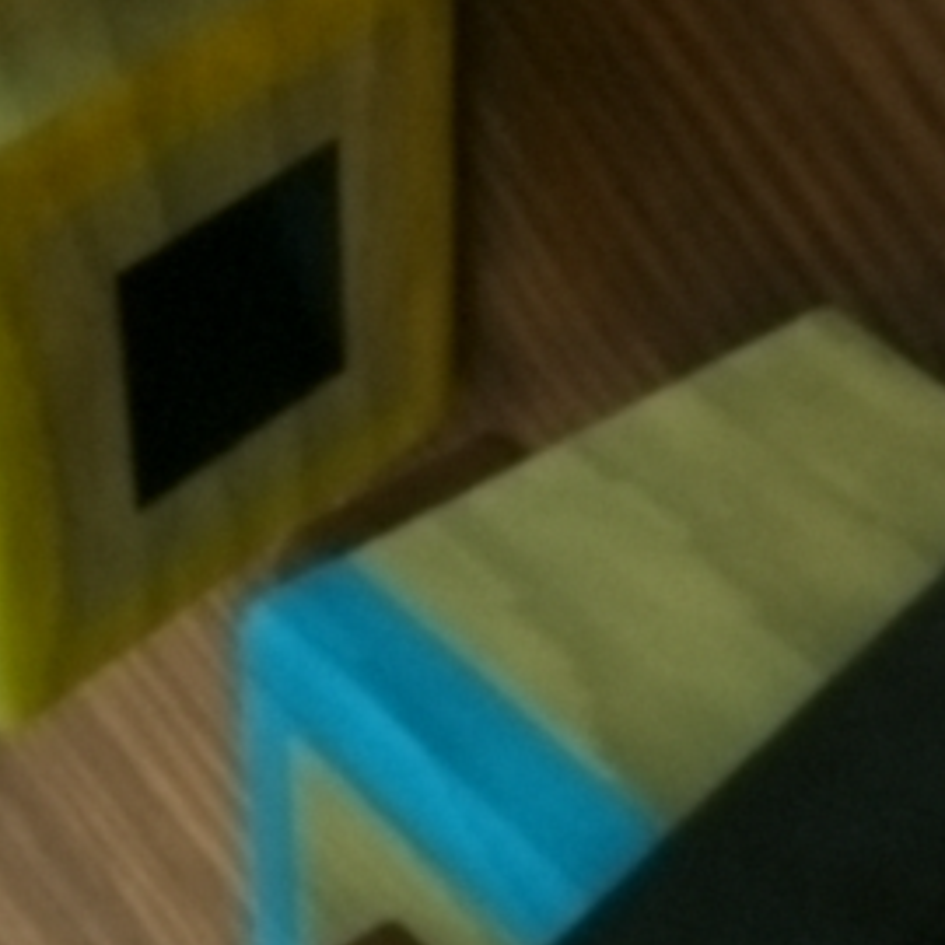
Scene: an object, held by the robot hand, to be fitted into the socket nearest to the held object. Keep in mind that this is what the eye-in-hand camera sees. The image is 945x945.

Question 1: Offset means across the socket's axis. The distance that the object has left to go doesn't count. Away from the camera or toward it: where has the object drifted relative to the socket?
Away from it
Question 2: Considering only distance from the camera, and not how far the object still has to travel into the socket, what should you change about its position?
Move it closer to the camera
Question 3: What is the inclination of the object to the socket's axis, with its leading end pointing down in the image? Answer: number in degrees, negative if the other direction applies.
-8
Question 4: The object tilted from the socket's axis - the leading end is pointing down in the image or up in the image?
up
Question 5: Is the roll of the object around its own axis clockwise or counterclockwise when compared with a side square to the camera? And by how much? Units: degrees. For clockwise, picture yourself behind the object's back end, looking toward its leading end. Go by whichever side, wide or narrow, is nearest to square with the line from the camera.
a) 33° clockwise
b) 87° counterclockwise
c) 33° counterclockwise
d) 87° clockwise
a
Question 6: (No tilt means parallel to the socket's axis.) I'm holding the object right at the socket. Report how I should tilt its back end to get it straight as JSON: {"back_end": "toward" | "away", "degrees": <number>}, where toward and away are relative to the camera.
{"back_end": "away", "degrees": 7}
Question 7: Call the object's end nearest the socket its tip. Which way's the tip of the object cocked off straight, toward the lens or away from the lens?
Away
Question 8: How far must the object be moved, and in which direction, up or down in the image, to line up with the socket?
6.3 mm up
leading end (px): (379, 571)
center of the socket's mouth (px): (238, 325)
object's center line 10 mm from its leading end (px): (519, 691)
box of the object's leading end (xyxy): [252, 399, 497, 742]
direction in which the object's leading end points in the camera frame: [-0.68, -0.50, 0.53]
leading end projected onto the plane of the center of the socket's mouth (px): (217, 472)
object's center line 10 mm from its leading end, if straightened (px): (547, 673)
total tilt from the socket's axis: 10°
